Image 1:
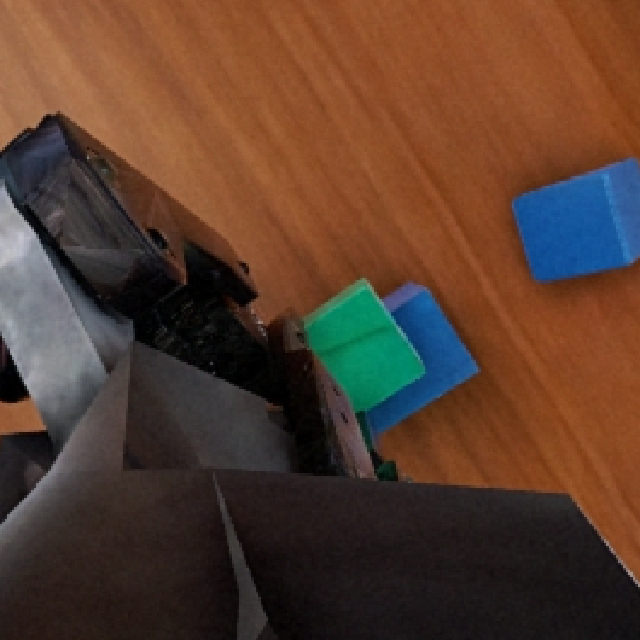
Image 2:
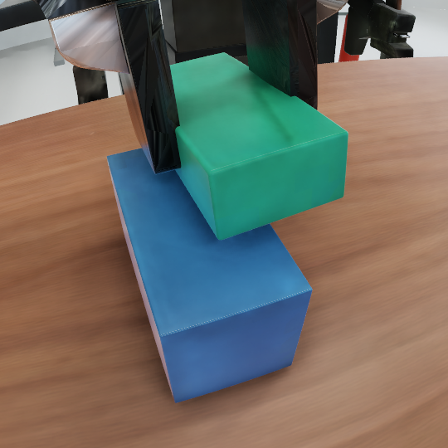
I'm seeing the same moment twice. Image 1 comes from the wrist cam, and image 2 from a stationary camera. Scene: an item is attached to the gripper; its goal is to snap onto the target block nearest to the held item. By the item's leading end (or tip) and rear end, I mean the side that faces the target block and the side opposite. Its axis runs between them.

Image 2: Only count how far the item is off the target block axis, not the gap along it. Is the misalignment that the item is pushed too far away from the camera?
Yes

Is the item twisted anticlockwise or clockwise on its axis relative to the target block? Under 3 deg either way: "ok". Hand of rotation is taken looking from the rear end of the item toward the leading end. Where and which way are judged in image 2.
ok

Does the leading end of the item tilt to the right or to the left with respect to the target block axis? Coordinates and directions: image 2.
Right

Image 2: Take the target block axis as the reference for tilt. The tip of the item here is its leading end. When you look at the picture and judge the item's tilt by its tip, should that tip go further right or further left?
The tip should go further left.

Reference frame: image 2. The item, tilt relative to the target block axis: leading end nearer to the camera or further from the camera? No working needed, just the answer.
Nearer
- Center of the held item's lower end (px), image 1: (303, 376)
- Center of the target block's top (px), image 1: (366, 386)
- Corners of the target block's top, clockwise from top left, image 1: (252, 400), (426, 286), (482, 371), (309, 480)
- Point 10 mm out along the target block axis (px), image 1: (369, 395)
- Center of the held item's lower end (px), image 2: (226, 150)
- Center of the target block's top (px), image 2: (189, 208)
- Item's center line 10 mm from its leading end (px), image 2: (221, 113)
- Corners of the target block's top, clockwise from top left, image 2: (105, 155), (208, 132), (316, 289), (158, 338)
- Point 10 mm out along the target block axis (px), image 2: (186, 171)
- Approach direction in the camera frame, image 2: [0.07, 0.72, 0.69]
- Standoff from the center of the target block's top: 4.2 mm
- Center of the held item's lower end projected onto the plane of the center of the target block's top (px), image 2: (226, 164)
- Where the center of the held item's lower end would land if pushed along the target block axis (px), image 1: (303, 372)

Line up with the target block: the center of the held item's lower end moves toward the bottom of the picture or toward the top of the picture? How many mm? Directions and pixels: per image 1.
3.9 mm down

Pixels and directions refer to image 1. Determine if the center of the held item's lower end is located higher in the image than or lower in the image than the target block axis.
Higher
